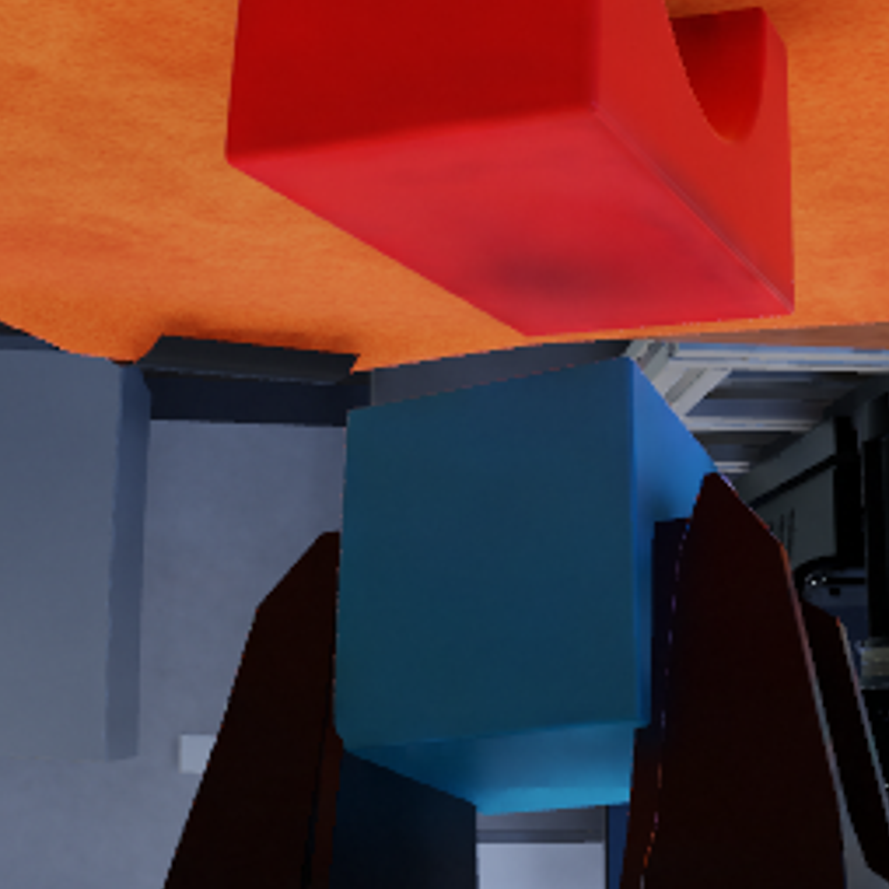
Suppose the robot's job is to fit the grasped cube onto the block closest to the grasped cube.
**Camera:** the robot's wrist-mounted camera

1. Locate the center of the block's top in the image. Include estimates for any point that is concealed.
[551, 251]
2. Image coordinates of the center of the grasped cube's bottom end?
[548, 448]
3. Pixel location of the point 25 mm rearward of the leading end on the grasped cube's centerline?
[550, 722]
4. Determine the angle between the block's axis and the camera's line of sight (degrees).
73°
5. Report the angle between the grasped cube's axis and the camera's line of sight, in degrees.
66°
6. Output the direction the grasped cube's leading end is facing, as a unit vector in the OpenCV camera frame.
[-0.03, -0.89, 0.46]
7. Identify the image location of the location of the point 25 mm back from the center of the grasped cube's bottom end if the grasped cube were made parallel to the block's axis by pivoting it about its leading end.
[546, 731]
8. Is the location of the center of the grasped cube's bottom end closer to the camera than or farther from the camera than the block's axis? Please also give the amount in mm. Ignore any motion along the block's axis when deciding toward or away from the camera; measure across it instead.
farther, 11 mm
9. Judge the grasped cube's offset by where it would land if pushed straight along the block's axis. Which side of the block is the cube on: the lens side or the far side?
the far side
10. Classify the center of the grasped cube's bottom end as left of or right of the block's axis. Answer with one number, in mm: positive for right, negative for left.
0
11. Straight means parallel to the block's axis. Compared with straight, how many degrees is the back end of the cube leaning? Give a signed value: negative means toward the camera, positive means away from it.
-14°
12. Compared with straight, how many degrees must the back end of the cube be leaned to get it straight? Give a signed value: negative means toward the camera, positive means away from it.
+14°
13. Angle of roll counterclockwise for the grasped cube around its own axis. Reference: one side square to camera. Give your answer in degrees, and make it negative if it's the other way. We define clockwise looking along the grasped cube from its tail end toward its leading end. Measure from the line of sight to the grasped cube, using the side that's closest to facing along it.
22
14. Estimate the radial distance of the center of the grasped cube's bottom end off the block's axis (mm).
11 mm
